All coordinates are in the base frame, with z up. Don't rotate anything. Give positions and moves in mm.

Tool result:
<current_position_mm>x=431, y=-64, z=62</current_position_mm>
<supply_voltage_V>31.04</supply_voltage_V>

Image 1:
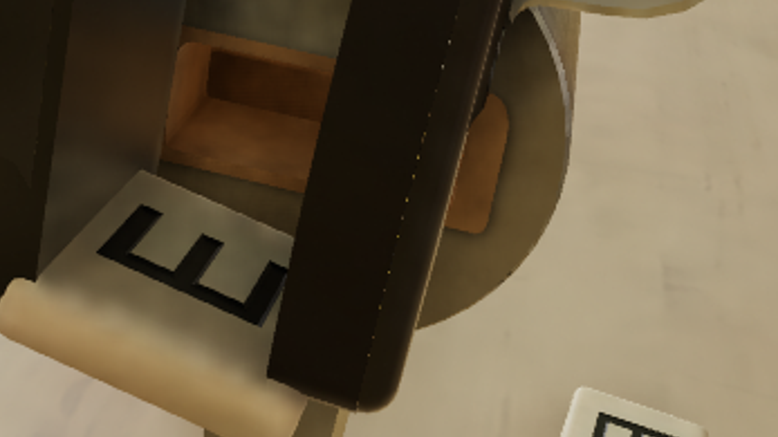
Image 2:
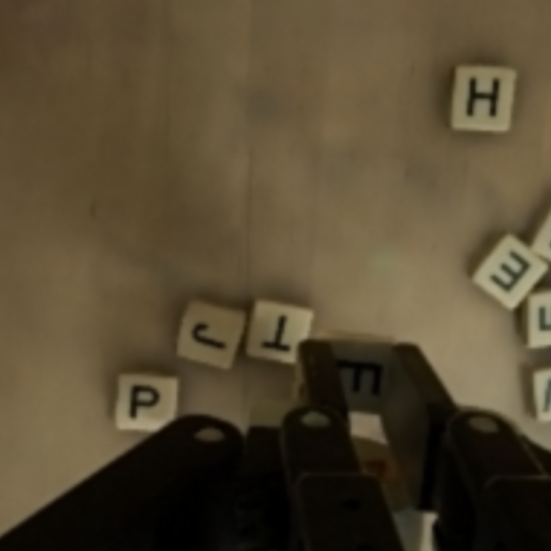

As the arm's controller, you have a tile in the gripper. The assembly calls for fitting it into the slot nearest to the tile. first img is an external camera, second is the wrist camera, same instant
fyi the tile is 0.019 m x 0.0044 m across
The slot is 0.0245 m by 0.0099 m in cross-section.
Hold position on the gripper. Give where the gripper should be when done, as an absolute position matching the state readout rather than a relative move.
x=431, y=-64, z=62
